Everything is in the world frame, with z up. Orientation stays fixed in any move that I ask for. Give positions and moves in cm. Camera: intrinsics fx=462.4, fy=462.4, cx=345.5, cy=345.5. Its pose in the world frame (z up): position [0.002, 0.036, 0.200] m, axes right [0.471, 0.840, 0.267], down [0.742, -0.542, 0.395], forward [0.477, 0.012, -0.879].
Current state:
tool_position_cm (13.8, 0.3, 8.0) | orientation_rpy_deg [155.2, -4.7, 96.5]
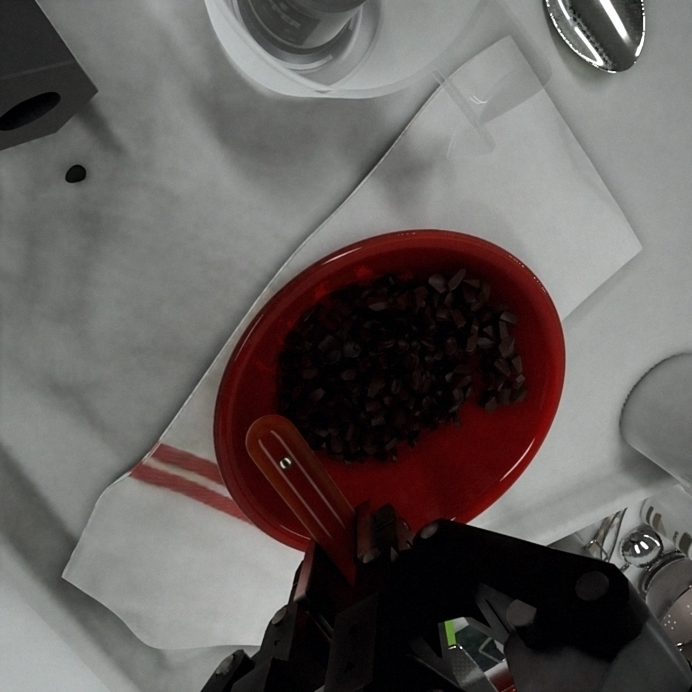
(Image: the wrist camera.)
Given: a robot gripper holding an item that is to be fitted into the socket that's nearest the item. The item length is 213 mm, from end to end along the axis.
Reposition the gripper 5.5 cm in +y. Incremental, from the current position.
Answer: (0.0, 5.5, 0.0)

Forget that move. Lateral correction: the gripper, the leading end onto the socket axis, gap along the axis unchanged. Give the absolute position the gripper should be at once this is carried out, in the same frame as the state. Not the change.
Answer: (13.8, 0.3, 8.0)
